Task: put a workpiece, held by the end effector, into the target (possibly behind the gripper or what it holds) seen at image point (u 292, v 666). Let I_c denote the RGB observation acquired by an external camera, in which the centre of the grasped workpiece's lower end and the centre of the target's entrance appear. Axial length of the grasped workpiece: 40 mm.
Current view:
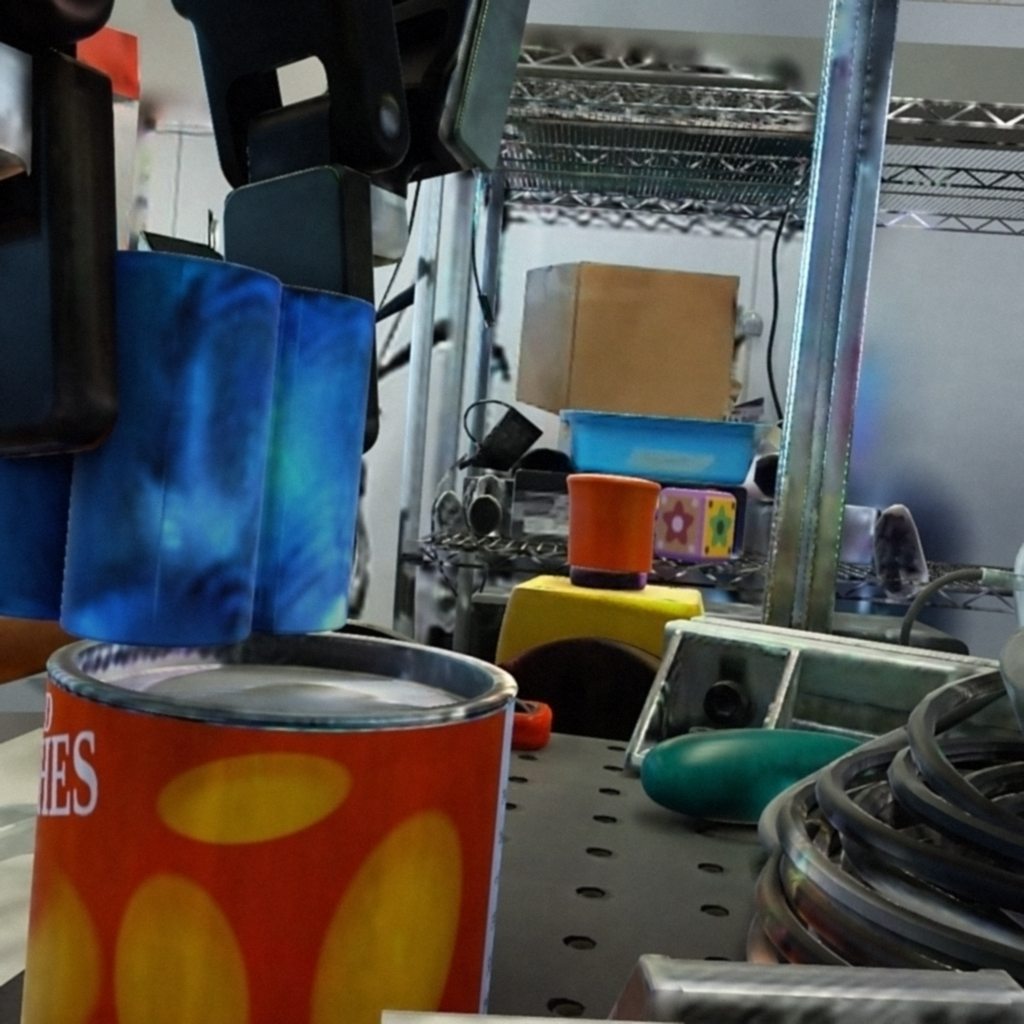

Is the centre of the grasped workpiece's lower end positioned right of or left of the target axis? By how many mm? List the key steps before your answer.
Bottom at (164, 613), target at (292, 666)
Gap along the axis ≈ 9.8 mm
Pushed straight in, it lands at (159, 693)
Its miss has a component of 130.7 px left
Scale that way ≈ 7.8 px/mm
Offset = 130.7 / 7.8 = 16.8 mm
So: 16.8 mm left
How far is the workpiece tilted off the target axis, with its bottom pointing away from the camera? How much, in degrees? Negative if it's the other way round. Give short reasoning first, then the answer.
If it were straight, the workpiece would be seen about 82° from end-on
It's seen about 81° from end-on
Its top leans 82 - 81 = 1° towards the camera, so its bottom points away from the camera
So: 1
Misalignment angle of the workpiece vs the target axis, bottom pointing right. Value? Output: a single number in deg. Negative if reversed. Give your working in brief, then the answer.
Bottom at (164, 613)
30 mm back along its center line: (185, 366)
If it were straight, that would be at (180, 365)
The difference has a component of 5.0 px right
At about 8.72 px/mm, that's 5.0 / 8.72 = 0.6 mm
Its top leans asin(0.6 / 30) = 1° that way, so its bottom points left
So: -1
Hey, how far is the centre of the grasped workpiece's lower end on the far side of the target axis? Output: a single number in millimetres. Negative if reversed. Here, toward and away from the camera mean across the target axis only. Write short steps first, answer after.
Bottom at (164, 613), target at (292, 666)
Gap along the axis ≈ 9.8 mm
Pushed straight in, it lands at (159, 693)
Its miss has a component of 30.5 px towards the camera
Scale that way ≈ 1.54 px/mm
Offset = 30.5 / 1.54 = 19.8 mm
So: -19.8
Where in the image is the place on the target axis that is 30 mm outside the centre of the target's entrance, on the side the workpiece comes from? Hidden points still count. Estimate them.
(307, 457)
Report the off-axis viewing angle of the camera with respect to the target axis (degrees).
79
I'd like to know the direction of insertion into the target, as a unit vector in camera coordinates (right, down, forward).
[-0.08, 1.00, 0.04]
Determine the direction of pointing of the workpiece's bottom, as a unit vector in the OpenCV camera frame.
[-0.10, 0.99, 0.05]
